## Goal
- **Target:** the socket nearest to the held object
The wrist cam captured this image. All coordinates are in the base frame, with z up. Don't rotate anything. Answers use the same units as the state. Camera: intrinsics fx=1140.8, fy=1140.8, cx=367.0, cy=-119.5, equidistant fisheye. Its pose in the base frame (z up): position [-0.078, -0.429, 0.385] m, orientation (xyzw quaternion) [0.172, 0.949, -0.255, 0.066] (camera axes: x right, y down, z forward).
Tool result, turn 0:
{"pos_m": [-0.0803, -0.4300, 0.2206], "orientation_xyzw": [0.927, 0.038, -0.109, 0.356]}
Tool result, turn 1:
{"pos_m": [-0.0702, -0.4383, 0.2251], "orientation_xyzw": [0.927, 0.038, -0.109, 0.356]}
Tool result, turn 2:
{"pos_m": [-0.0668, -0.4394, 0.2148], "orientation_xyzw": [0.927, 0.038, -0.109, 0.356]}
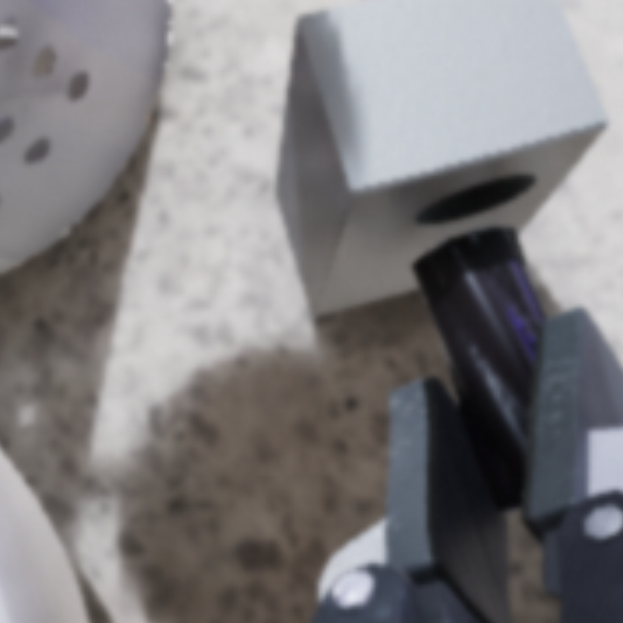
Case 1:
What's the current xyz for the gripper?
[-0.0668, -0.4394, 0.2148]
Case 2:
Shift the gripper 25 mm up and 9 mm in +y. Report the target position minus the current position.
[0.0000, 0.0090, 0.0250]
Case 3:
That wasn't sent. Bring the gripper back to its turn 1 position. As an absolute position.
[-0.0702, -0.4383, 0.2251]
